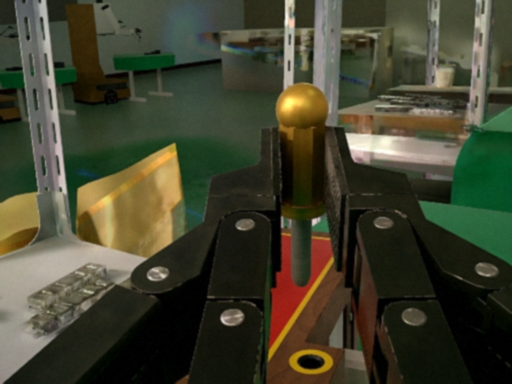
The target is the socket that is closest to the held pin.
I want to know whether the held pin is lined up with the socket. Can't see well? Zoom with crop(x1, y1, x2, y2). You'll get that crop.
crop(180, 104, 460, 384)
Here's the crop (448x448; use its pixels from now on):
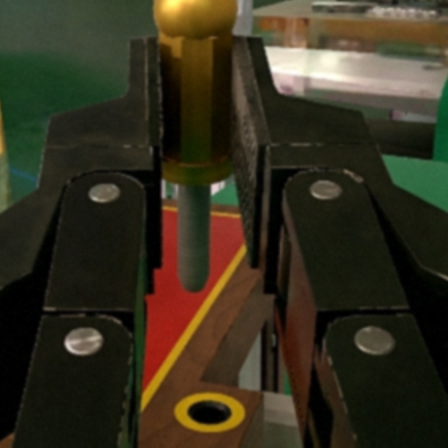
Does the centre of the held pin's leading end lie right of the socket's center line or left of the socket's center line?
Left
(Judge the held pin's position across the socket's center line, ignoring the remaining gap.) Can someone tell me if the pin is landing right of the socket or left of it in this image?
It's landing left of it.
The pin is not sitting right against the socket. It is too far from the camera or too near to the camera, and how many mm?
Too far from the camera, by 5.8 mm.
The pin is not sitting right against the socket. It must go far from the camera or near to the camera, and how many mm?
Near to the camera, by 5.8 mm.
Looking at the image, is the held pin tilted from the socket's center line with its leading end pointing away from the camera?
Yes
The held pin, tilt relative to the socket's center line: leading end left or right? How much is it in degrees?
1° left
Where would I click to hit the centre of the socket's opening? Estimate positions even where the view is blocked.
x=209, y=411
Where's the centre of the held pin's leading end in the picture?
x=193, y=287
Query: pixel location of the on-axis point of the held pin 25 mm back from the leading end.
x=194, y=164
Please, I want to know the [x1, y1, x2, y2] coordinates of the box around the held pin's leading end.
[179, 281, 206, 295]
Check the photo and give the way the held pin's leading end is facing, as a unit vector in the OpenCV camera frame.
[0.02, 0.92, 0.38]
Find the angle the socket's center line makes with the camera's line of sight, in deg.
57
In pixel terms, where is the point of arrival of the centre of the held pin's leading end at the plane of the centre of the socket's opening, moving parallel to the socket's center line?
x=194, y=394
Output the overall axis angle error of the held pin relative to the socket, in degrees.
5
